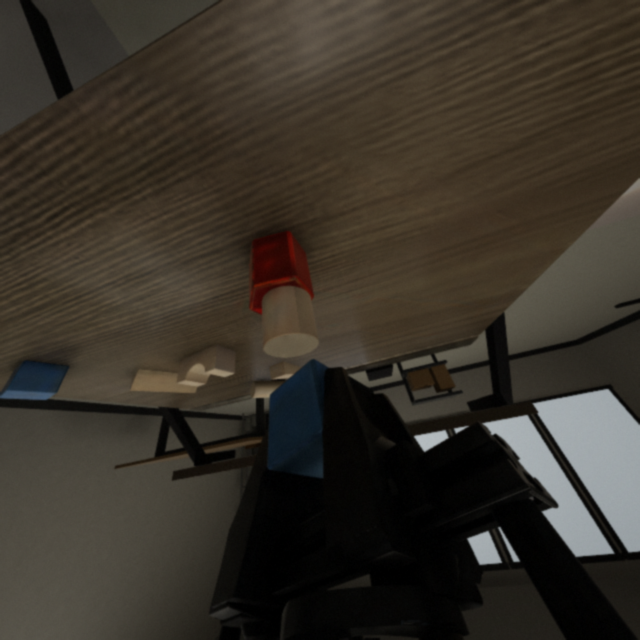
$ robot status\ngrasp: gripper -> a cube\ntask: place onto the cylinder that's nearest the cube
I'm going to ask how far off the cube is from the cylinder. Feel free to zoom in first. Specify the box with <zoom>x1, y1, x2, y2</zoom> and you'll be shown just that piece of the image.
<zoom>210, 280, 400, 470</zoom>
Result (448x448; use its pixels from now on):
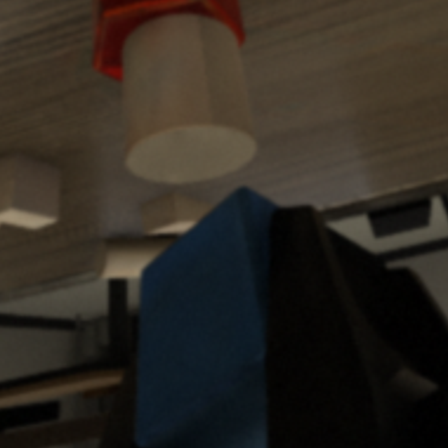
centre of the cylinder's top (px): [192, 158]
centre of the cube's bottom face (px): [242, 254]
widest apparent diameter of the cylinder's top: 133 px
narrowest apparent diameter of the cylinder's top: 54 px
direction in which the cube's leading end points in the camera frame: [-0.17, -0.57, 0.81]
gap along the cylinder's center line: 22 mm
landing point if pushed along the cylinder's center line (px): [227, 153]
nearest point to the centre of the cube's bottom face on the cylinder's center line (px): [203, 260]
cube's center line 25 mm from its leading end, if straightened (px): [263, 400]
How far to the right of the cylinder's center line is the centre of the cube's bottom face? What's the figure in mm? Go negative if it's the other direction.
+8
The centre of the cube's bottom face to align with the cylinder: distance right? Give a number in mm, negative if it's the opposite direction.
-8
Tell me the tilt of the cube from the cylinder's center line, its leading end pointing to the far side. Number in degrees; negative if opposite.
+24
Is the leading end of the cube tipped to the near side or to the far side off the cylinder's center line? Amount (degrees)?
far side, 24°
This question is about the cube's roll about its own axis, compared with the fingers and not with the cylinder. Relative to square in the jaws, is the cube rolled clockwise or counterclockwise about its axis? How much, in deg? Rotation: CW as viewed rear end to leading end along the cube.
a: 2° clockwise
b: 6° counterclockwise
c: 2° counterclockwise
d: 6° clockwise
d
